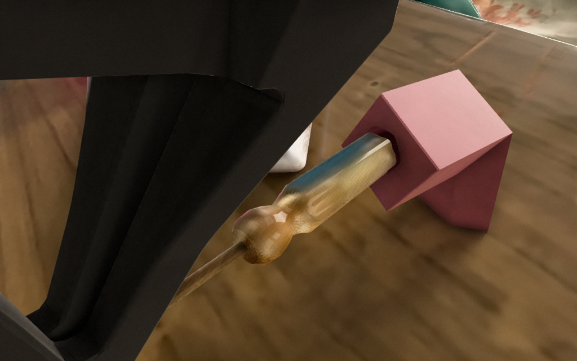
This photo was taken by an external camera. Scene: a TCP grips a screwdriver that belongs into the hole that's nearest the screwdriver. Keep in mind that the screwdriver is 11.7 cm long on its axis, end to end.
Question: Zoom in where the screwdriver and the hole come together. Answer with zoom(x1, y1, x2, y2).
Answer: zoom(250, 10, 490, 250)
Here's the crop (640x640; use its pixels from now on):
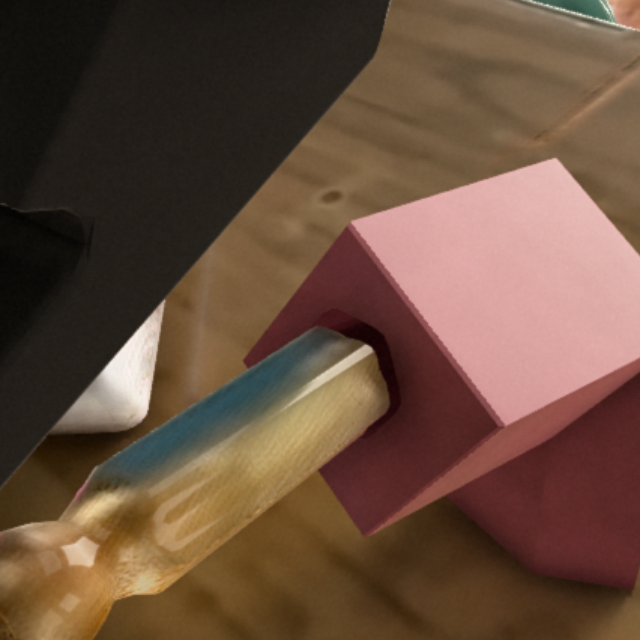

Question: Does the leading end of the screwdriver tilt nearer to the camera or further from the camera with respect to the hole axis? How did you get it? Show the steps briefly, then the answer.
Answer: If it were straight, the screwdriver would be seen about 46° from end-on
It's seen about 41° from end-on
Its rear end leans 46 - 41 = 5° nearer to the camera, so its leading end points further from the camera
=> further

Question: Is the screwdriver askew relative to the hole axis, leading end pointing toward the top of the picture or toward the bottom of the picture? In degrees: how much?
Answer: up, 9 deg

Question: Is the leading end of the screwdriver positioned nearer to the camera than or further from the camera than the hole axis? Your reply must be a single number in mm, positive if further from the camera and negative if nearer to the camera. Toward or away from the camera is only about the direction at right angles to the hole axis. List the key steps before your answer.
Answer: Leading end at (350, 372), hole at (347, 374)
Gap along the axis ≈ 1.5 mm
Pushed straight in, it lands at (359, 368)
Its miss has a component of 13.4 px nearer to the camera
Scale that way ≈ 6.23 px/mm
Offset = 13.4 / 6.23 = 2.2 mm
=> -2.2

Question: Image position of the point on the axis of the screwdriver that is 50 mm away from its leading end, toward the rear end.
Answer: (35, 596)

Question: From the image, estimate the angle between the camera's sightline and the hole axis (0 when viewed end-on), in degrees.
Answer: 46 deg

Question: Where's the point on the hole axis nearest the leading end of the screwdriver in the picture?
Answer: (338, 377)
